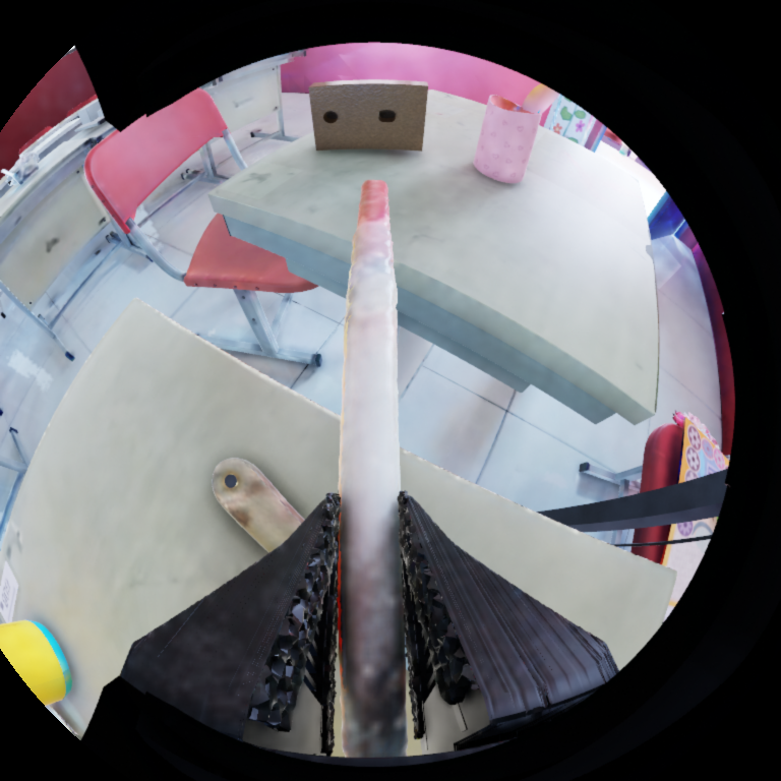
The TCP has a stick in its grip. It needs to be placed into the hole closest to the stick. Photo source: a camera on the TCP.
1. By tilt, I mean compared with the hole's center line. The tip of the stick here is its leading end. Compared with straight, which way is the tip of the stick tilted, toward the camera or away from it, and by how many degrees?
Away from the camera, 7°
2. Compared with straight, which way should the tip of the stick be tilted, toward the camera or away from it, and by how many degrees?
Toward the camera, 7°
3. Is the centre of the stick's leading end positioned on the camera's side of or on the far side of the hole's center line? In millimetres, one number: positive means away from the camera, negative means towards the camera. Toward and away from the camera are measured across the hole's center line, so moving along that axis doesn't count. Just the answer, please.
+0.1
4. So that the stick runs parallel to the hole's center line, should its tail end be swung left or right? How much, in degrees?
left, 2°
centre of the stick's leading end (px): (374, 188)
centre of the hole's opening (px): (386, 116)
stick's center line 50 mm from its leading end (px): (373, 221)
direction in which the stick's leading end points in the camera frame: [-0.02, -0.87, 0.50]
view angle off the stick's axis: 24°
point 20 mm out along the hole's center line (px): (385, 121)
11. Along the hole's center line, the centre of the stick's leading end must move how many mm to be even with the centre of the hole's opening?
Unclear at this size: about 177 to 219 mm. A closer look would settle it.
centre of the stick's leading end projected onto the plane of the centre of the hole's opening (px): (386, 116)
